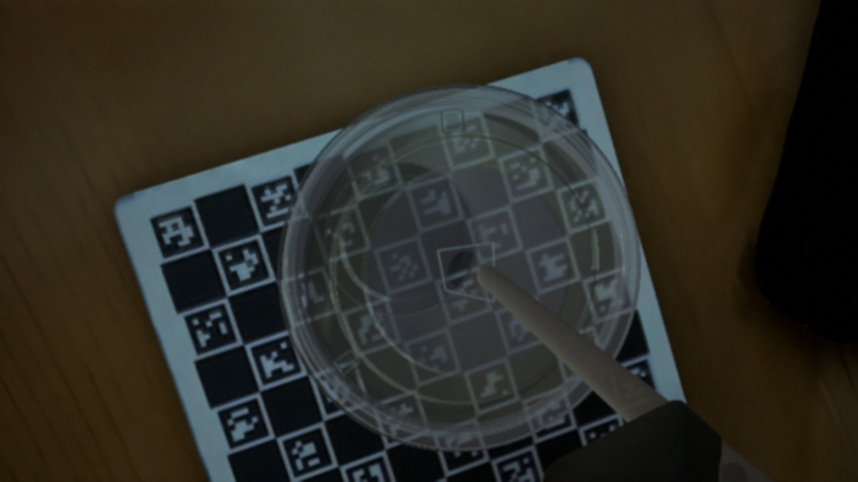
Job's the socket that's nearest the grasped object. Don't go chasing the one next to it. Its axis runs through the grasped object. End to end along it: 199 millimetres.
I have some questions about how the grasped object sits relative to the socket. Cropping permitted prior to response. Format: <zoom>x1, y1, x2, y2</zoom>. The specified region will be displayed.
<zoom>410, 230, 550, 370</zoom>
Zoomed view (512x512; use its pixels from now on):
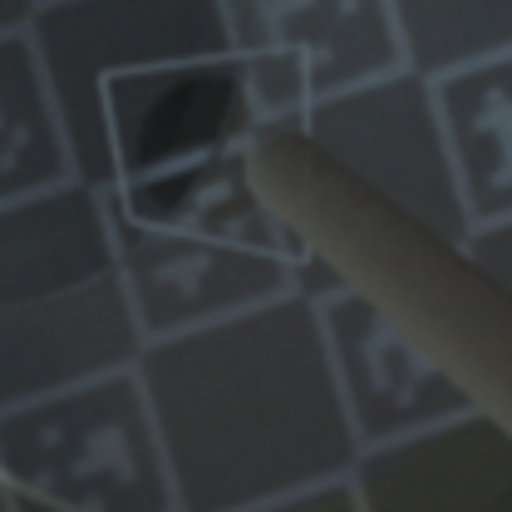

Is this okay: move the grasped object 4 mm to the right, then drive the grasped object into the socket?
Not yet. That move goes the wrong way. Swing the grasped object's rear end 3° to the right and 3° toward the top of the picture, pivoting on its leading end. Shift the grasped object 4 mm to the left. Then guide it straight in.
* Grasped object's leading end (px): [286, 170]
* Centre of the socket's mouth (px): [232, 149]
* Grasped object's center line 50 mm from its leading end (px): [438, 299]
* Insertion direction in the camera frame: [-0.16, -0.06, 0.99]
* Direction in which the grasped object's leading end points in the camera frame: [-0.11, -0.11, 0.99]

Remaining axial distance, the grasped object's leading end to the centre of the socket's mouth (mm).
Can't tell exactly when looking along the axis: roughly 0 to 12 mm. A look from the side would help.
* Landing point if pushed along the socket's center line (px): [279, 166]
